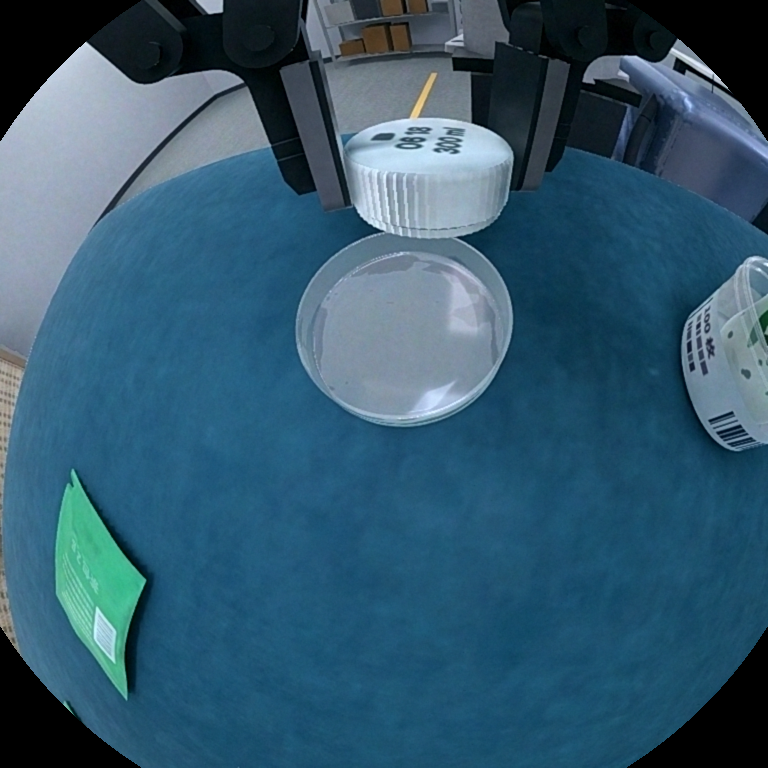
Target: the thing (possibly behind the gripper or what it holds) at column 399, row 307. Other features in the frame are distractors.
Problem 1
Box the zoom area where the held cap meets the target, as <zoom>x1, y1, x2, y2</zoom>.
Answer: <zoom>200, 110, 650, 560</zoom>
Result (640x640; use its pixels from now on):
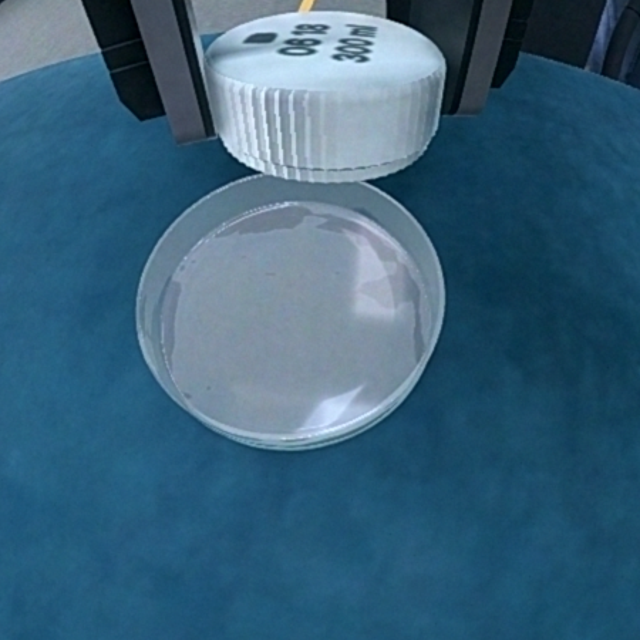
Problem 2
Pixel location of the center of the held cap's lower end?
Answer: [325, 122]
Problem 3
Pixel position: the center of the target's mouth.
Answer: [284, 281]
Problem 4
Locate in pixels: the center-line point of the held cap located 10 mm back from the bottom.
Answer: [323, 76]
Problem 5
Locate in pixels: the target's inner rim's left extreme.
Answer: [139, 303]
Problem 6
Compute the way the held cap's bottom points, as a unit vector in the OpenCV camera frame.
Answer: [0.11, 0.43, 0.90]
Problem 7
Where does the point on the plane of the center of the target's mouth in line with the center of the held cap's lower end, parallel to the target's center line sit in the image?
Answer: [330, 180]
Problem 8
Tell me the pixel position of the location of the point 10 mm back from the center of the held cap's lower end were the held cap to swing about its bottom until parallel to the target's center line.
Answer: [320, 80]
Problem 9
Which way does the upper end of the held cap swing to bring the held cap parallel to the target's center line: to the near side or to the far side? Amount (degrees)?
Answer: 7° to the near side
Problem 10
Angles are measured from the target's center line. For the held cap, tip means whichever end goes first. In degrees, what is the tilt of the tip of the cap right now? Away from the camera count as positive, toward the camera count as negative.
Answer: -7°
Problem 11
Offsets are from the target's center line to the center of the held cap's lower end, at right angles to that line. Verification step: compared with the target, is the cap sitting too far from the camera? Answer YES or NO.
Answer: YES
